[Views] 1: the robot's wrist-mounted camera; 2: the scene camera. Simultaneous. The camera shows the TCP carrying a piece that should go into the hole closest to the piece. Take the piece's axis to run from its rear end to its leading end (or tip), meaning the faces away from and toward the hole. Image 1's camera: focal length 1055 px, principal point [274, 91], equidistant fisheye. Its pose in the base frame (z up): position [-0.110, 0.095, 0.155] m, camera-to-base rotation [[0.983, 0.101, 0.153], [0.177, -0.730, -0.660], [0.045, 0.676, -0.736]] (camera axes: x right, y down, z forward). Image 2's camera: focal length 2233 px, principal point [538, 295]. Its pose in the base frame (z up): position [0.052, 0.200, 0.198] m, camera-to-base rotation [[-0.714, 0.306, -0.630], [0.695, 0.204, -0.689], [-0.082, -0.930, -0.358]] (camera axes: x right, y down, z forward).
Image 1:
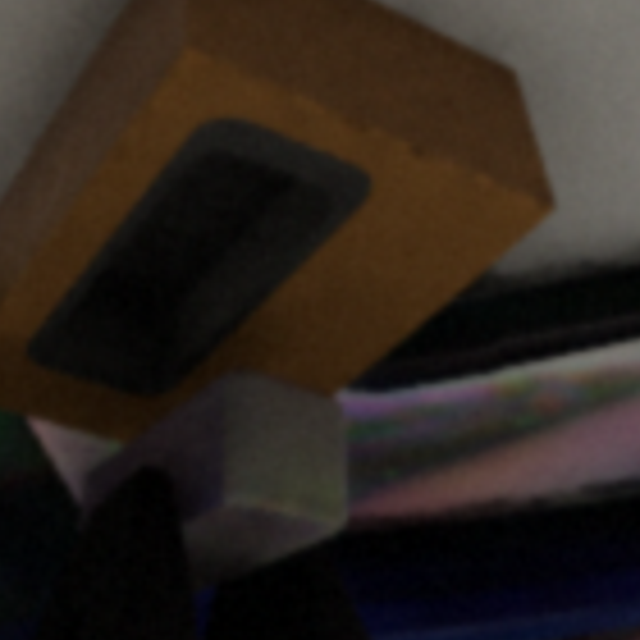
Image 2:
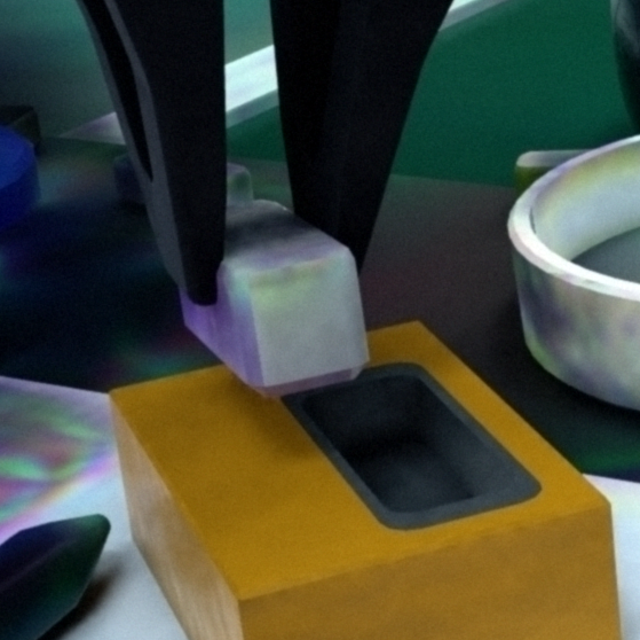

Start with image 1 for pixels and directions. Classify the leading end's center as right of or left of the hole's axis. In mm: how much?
2.5 mm right
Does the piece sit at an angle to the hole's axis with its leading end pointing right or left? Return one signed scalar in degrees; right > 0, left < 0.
3
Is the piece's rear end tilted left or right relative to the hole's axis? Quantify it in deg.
3° left
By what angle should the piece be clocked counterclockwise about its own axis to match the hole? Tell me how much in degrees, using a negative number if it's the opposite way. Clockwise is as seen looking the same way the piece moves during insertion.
0
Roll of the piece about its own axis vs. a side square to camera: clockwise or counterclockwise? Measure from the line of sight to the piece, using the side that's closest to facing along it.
clockwise
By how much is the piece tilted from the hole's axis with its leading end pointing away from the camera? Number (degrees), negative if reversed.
-5
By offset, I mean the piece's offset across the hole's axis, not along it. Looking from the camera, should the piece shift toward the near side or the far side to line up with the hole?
Near side
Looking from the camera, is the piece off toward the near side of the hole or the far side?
Far side
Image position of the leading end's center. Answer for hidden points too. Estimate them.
[204, 432]
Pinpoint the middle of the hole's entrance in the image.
[181, 280]
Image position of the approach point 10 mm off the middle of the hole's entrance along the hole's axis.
[180, 359]
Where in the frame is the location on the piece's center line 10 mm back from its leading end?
[199, 513]
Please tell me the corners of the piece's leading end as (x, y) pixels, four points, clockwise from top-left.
[83, 464], [233, 354], [348, 389], [182, 490]
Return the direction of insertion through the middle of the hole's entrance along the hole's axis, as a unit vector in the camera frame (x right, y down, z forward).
[-0.04, -0.68, 0.74]
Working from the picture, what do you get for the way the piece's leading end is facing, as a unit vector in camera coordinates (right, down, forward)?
[0.02, -0.74, 0.67]
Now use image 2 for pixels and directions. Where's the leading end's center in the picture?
[275, 355]
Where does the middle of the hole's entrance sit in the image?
[403, 439]
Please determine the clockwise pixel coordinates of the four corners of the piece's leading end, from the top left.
[186, 334], [290, 312], [373, 378], [258, 404]
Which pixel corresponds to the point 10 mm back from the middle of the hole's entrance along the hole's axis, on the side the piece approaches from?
[394, 363]
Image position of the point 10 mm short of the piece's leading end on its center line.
[263, 277]
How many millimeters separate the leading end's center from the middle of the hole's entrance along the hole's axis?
8.3 mm
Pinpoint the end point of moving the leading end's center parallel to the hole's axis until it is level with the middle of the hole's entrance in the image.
[283, 417]
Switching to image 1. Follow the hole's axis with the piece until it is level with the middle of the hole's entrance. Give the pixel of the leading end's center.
[203, 371]
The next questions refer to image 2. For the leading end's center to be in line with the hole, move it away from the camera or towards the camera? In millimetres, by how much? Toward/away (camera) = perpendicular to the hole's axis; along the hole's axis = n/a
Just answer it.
11.3 mm towards
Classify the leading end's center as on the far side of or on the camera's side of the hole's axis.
far side
